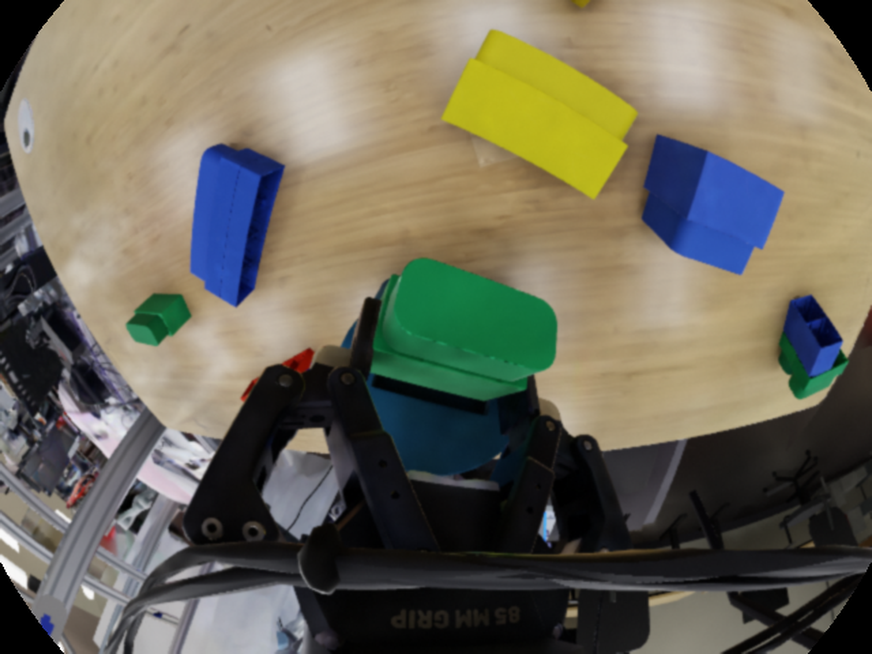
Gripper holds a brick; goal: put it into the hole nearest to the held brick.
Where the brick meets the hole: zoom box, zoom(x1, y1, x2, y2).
zoom(280, 170, 540, 430)
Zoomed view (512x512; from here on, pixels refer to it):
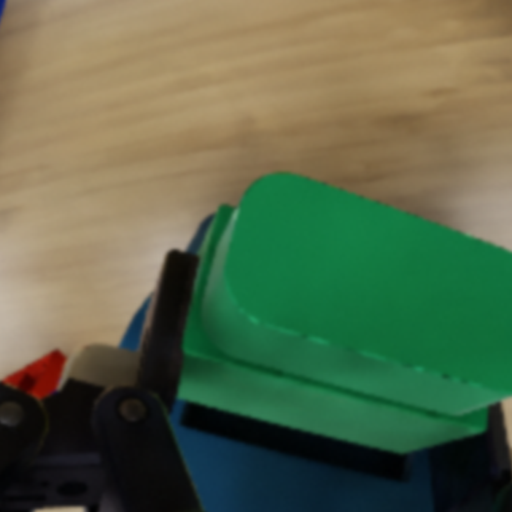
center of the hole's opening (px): (308, 399)
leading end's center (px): (298, 364)
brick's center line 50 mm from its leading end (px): (384, 299)
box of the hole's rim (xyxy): [177, 317, 429, 483]
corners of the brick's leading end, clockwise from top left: (189, 270), (420, 339), (404, 454), (156, 392)
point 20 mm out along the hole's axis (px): (317, 375)
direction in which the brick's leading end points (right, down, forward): [-0.32, 0.31, 0.90]
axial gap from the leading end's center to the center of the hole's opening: 27 mm
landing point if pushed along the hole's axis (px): (288, 398)
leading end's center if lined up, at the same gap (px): (321, 366)
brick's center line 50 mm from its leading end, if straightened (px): (328, 264)
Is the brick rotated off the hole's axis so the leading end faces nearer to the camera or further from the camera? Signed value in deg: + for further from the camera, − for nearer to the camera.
3
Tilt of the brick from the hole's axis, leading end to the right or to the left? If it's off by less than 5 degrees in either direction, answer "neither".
left
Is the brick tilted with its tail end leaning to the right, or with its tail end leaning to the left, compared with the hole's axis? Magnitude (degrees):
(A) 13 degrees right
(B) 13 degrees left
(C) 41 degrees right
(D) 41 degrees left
A
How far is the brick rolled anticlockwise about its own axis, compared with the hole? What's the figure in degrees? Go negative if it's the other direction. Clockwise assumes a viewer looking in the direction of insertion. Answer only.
4
